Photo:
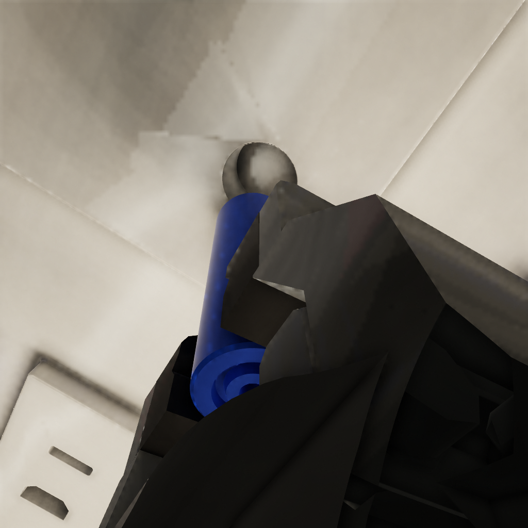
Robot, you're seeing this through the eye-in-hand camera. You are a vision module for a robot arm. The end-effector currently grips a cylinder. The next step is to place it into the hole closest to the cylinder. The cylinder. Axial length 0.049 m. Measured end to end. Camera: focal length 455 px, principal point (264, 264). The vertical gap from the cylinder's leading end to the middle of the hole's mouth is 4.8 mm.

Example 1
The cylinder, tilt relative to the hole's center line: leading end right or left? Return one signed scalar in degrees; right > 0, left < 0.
-11
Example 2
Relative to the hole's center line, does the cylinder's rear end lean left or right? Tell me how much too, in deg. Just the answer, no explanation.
11° right
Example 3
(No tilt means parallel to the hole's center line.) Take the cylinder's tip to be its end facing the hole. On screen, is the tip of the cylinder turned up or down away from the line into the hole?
up
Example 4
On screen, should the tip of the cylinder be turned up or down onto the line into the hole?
down
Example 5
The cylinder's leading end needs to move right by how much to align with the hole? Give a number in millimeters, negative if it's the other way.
0.6
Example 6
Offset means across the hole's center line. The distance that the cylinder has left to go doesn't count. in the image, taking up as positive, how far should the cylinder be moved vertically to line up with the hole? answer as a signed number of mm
+8.9 mm
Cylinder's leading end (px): (252, 226)
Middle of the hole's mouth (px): (259, 181)
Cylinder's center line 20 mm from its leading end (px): (252, 273)
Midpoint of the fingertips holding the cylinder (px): (254, 309)
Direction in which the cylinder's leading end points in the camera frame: [-0.02, -0.50, 0.86]
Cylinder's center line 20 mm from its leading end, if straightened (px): (230, 261)
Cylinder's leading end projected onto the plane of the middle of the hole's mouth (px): (256, 219)
